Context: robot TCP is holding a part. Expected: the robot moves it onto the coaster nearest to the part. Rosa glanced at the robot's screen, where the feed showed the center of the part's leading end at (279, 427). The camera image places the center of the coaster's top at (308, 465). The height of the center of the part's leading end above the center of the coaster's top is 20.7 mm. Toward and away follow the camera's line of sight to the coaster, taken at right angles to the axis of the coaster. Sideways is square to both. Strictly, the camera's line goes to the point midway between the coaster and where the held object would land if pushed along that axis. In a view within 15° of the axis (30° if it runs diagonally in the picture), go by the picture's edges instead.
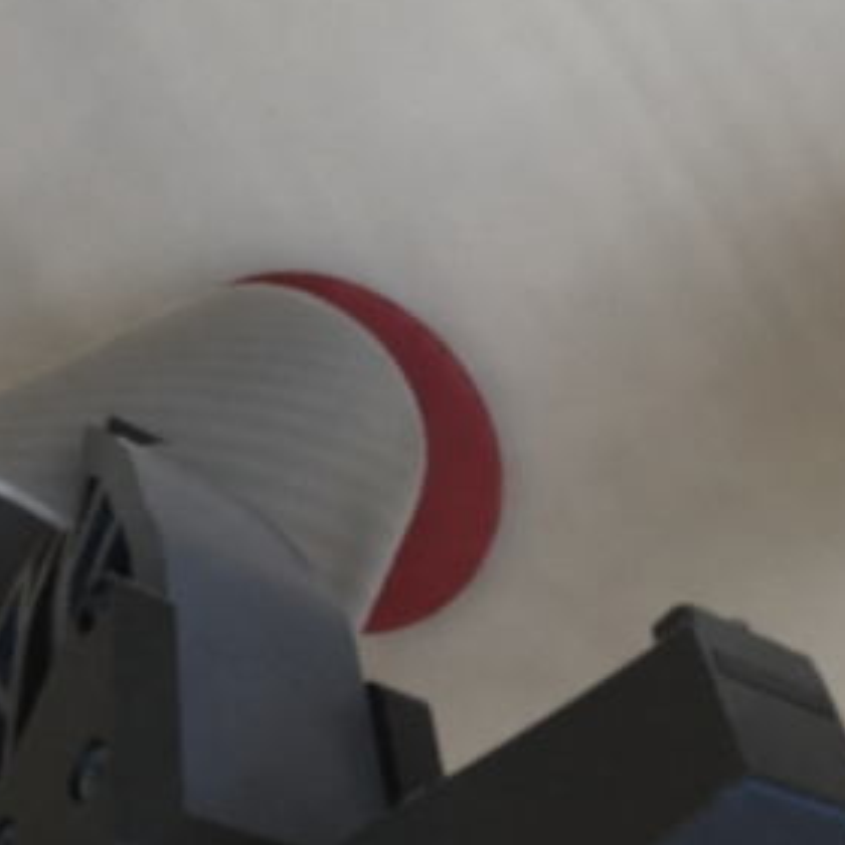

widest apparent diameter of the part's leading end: 305 px
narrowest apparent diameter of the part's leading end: 249 px
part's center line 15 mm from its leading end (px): (247, 460)
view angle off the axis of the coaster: 36.7°
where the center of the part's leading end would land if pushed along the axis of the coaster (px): (323, 390)
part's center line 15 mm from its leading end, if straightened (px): (244, 457)
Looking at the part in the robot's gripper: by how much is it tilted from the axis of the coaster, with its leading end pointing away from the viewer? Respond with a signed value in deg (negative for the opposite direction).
0.4
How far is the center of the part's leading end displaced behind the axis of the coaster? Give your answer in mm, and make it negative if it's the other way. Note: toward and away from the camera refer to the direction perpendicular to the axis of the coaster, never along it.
-16.4
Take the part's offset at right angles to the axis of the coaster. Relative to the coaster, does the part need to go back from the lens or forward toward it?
Back from the lens, 16.4 mm.
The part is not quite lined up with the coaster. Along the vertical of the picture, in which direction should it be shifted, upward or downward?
Downward
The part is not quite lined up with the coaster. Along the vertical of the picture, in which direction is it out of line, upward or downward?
Upward
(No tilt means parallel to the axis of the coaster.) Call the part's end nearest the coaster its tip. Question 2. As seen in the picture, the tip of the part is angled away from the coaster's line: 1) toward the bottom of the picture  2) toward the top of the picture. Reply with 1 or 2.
2
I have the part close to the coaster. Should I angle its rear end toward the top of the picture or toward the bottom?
Top
